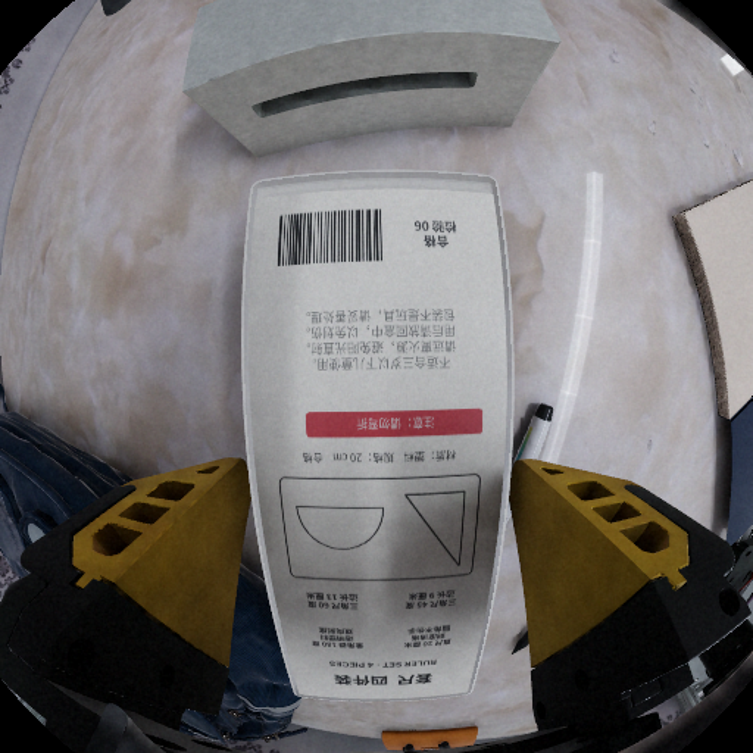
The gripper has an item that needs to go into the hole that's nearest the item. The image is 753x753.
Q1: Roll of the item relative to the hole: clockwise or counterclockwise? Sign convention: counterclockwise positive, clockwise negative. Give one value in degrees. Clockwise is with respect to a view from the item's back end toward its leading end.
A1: -5
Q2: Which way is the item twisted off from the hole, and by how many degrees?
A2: Clockwise, 5°
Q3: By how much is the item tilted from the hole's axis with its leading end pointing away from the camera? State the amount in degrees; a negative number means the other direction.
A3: 9
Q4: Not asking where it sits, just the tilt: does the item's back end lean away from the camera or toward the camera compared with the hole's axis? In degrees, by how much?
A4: 9° toward
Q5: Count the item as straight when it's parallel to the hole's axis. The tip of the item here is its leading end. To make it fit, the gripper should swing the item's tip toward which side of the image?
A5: Left
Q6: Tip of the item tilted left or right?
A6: Right
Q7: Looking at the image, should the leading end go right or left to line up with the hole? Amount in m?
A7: 0.0002 m right
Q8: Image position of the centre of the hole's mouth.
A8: [363, 87]
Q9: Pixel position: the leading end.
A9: [374, 174]
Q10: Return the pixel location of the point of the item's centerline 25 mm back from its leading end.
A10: [375, 244]
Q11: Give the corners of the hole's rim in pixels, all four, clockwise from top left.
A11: [249, 106], [478, 72], [473, 87], [260, 118]
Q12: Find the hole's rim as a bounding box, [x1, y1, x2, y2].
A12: [249, 72, 478, 118]
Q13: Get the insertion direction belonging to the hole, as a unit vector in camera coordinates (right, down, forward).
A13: [-0.11, -0.98, -0.19]
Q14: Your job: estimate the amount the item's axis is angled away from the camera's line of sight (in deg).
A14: 57
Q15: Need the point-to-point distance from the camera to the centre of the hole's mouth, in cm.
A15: 13.2 cm
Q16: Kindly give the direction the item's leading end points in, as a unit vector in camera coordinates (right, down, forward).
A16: [-0.01, -1.00, -0.04]
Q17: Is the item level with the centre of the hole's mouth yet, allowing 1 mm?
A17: No
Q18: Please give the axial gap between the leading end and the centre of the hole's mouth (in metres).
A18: 0.0378
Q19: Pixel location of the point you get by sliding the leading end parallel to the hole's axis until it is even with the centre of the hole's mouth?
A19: [362, 86]
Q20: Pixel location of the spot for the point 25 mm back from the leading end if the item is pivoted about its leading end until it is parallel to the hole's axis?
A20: [383, 247]
